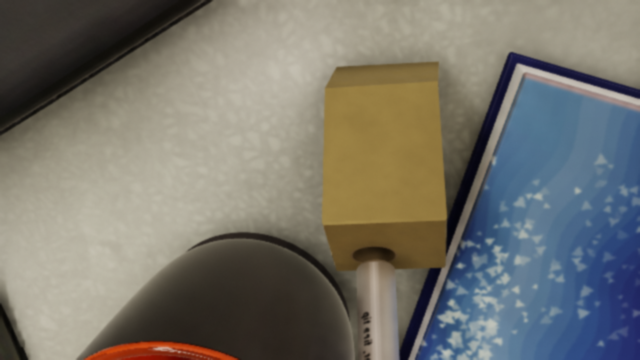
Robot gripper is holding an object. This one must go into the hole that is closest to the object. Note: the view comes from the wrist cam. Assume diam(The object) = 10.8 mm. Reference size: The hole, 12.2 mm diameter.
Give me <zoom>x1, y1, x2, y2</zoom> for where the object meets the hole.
<zoom>270, 180, 450, 360</zoom>
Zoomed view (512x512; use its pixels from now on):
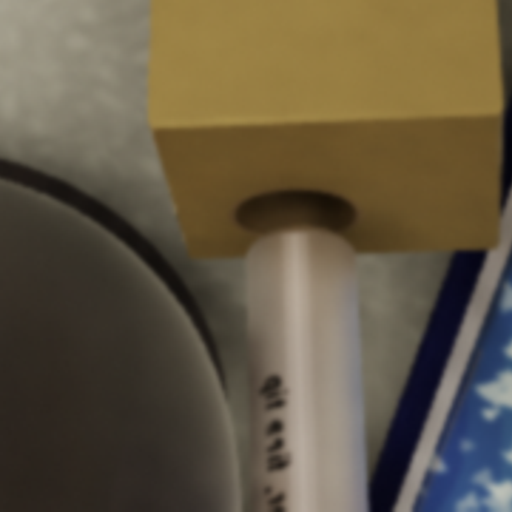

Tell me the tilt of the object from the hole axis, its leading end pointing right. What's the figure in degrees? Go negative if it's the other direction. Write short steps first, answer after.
Leading end at [300, 247]
20 mm back along its center line: [307, 436]
If it were straight, that would be at [303, 444]
The difference has a component of 3.5 px right
At about 10.65 px/mm, that's 3.5 / 10.65 = 0.3 mm
Its back end leans asin(0.3 / 20) = 1° that way, so its leading end points left
Final answer: -1

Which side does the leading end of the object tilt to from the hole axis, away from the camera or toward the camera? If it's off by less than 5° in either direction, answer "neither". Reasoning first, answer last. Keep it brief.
If it were straight, the object would be seen about 68° from end-on
It's seen about 61° from end-on
Its back end leans 68 - 61 = 7° toward the camera, so its leading end points away from the camera
Final answer: away
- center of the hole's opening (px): [295, 214]
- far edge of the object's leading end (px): [300, 273]
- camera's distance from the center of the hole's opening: 21.6 cm
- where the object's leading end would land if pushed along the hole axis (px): [299, 215]
